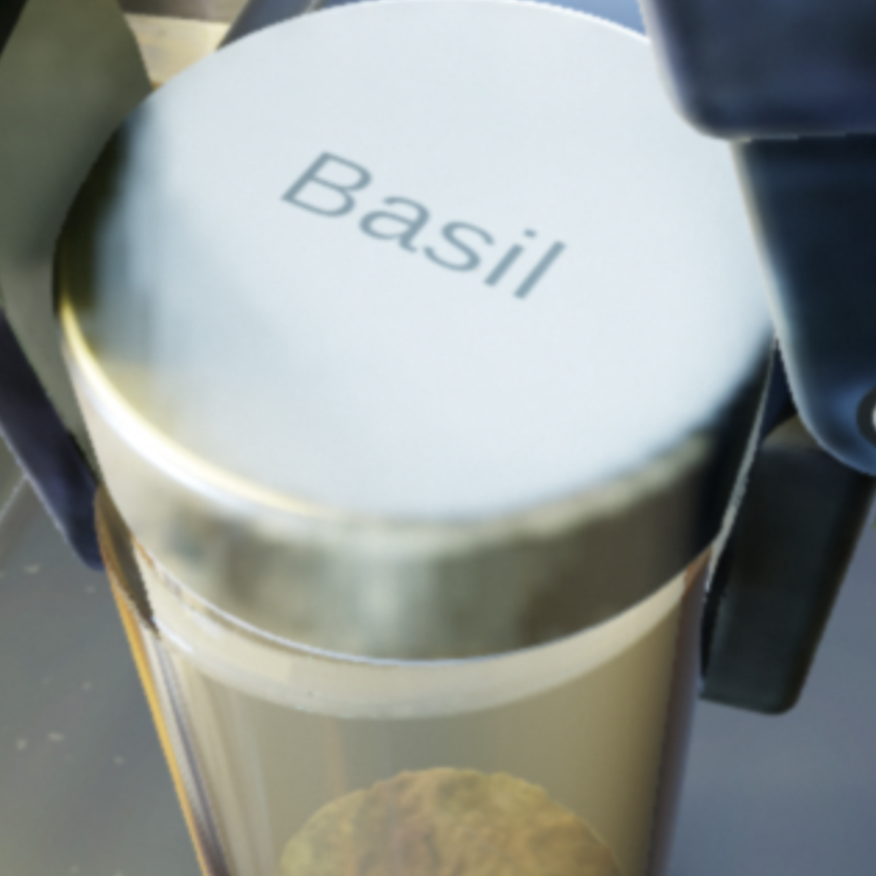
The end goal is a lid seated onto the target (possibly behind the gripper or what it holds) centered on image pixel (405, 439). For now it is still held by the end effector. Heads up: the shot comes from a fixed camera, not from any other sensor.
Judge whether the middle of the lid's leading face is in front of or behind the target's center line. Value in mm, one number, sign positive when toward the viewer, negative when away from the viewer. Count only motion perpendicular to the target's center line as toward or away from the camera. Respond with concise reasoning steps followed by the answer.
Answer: Bottom at (428, 386), target at (405, 439)
Gap along the axis ≈ 4.3 mm
Pushed straight on, it lands at (431, 434)
Its miss has a component of 2.9 px away from the viewer
Scale that way ≈ 10.28 px/mm
Offset = 2.9 / 10.28 = 0.3 mm
Answer: -0.3
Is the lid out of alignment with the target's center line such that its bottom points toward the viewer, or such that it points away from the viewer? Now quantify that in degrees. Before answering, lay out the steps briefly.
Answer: If it were straight, the lid would be seen about 48° from end-on
It's seen about 42° from end-on
Its top leans 48 - 42 = 6° toward the viewer, so its bottom points away from the viewer
Answer: away, 6°
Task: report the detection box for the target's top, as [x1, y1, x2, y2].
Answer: [98, 242, 723, 688]
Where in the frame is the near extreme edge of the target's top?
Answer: (421, 689)
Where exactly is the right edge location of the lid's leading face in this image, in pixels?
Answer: (765, 360)
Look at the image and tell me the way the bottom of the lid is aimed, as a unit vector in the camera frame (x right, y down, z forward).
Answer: [0.07, 0.50, 0.87]
